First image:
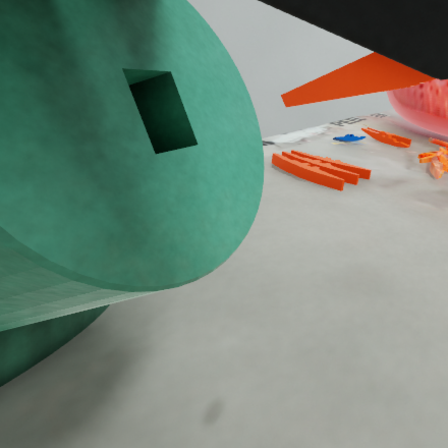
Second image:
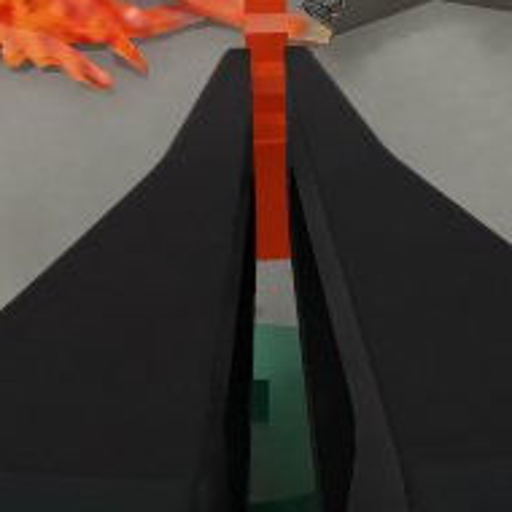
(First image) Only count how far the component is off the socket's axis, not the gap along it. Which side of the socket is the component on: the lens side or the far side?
the lens side
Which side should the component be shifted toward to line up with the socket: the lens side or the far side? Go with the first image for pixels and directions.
the far side
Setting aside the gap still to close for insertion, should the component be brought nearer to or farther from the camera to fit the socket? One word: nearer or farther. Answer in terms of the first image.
farther
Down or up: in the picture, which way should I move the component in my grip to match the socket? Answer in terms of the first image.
up
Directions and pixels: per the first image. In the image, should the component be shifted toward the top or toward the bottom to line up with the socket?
Toward the top
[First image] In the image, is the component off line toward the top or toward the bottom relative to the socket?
Toward the bottom
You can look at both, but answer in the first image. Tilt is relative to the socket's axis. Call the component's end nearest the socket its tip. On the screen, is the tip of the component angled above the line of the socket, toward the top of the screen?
No
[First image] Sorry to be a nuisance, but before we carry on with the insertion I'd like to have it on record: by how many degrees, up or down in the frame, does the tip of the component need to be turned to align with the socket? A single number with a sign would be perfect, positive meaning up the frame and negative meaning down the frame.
+6°
